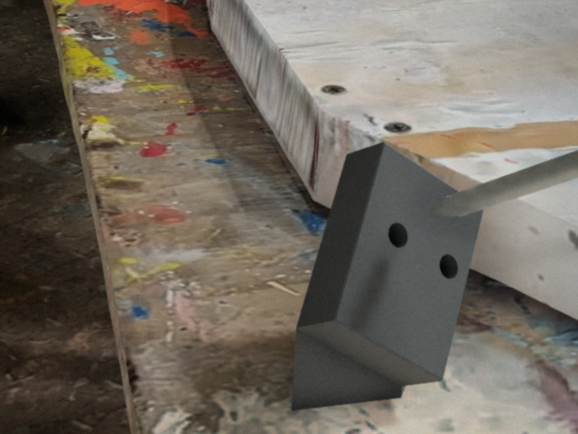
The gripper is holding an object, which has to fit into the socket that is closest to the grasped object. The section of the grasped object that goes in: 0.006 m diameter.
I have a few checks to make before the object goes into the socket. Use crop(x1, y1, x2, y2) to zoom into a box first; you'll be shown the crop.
crop(360, 150, 530, 320)
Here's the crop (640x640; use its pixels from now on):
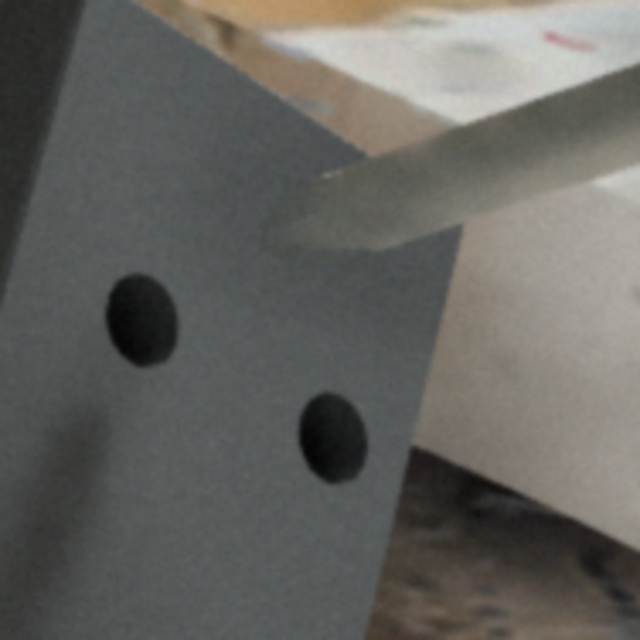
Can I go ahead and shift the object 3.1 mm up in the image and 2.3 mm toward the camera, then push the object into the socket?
Not yet. That move goes the wrong way. Tilt the object's back end 2° down in the image and 4° away from the camera, pivoting on its leading end. Move the object 3.1 mm down in the image and 2.3 mm toward the camera. Then push it straight in.
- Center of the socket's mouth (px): (142, 320)
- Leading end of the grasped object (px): (269, 240)
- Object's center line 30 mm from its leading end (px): (568, 138)
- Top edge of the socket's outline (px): (130, 273)
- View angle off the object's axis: 41°
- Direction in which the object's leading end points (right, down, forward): [-0.54, 0.21, 0.82]
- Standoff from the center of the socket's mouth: 11.6 mm
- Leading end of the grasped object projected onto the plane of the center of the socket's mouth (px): (154, 270)
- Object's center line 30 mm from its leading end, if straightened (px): (595, 153)
